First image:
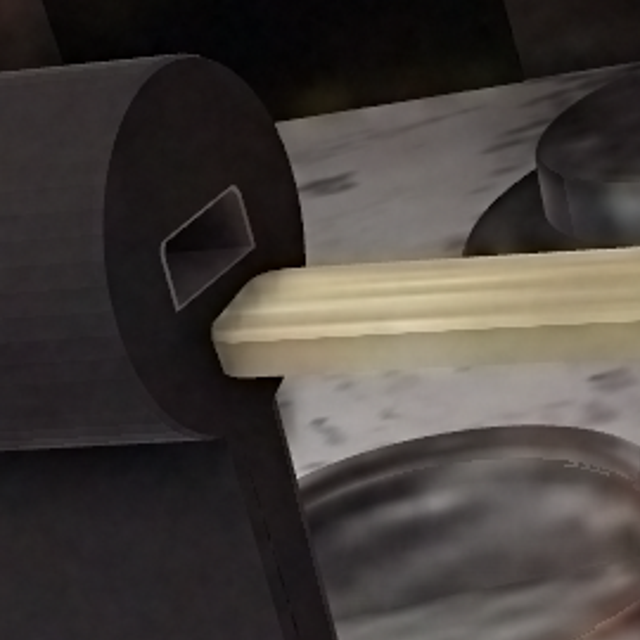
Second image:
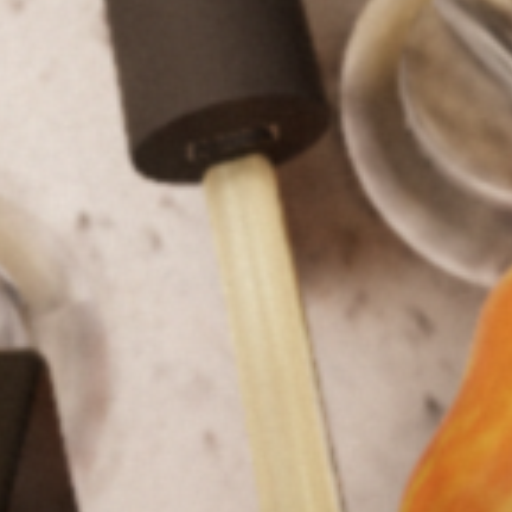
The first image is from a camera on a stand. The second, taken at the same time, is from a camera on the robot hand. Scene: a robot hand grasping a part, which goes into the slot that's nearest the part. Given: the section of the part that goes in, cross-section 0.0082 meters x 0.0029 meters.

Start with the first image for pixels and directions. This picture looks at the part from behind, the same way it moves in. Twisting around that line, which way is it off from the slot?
Counterclockwise.

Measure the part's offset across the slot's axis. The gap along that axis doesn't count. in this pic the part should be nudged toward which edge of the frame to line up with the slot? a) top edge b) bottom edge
a

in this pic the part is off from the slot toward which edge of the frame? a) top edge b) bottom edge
b

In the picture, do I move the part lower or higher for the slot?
Move it higher in the picture.

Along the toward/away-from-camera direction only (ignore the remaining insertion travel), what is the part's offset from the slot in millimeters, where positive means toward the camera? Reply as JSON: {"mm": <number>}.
{"mm": -2}

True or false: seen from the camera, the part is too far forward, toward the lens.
False

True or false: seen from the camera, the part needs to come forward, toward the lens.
True
